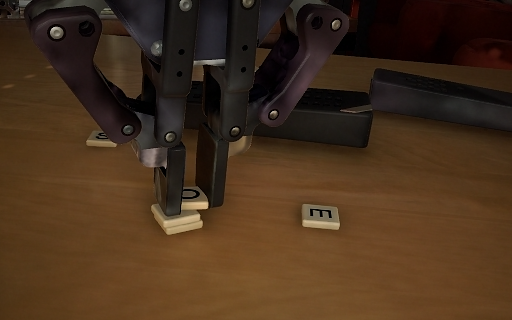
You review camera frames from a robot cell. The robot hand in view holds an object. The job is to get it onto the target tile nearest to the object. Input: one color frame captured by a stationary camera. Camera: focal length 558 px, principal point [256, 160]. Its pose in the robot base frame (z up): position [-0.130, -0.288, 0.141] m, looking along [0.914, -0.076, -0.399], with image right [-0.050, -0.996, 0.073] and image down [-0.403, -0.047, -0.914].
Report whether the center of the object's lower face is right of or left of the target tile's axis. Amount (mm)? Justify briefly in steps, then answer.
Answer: Bottom at [187, 201], target tile at [175, 208]
Gap along the axis ≈ 1.9 mm
Pushed straight on, it lands at [187, 205]
Its miss has a component of 11.9 px right
Scale that way ≈ 2.07 px/mm
Offset = 11.9 / 2.07 = 5.7 mm
Answer: right, 5.7 mm
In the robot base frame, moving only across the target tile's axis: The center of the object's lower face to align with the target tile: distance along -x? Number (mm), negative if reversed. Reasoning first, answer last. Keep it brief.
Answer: Move right ≈ -5.7 mm, along [0.06, -1.00, 0.00]
Move farther from the camera ≈ -4.0 mm, along [1.00, 0.06, 0.00]
x: -5.7 × 0.06 + -4.0 × 1.0 = -4.3 mm
Answer: 4.3
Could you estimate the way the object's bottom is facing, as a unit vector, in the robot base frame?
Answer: [-0.02, -0.02, -1.00]
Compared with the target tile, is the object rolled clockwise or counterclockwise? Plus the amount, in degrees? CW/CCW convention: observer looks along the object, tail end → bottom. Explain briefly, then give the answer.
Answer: Across its bottom, its midline runs from [168, 202] to [206, 201]
Matched to the target tile, that would run from [169, 205] to [205, 198]
So it's rolled about 20° clockwise
Answer: clockwise, 20 degrees
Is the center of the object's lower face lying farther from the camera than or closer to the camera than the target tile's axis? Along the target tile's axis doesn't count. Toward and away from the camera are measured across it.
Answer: farther
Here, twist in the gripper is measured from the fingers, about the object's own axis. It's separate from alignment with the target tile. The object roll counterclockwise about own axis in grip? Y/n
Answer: no
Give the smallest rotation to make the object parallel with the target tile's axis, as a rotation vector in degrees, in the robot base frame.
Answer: [1, -1, 0]
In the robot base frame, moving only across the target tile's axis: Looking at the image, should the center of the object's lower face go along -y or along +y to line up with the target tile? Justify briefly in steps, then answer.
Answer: Move right ≈ -5.7 mm, along [0.06, -1.00, 0.00]
Move farther from the camera ≈ -4.0 mm, along [1.00, 0.06, 0.00]
y: -5.7 × -1.0 + -4.0 × 0.06 = 5.5 mm
Answer: +y
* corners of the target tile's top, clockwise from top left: [150, 203], [186, 197], [201, 214], [164, 221]
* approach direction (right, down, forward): [-0.07, 0.91, 0.40]
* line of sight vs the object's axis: 63 degrees
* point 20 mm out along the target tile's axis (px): [176, 171]
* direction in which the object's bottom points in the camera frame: [-0.06, 0.92, 0.38]
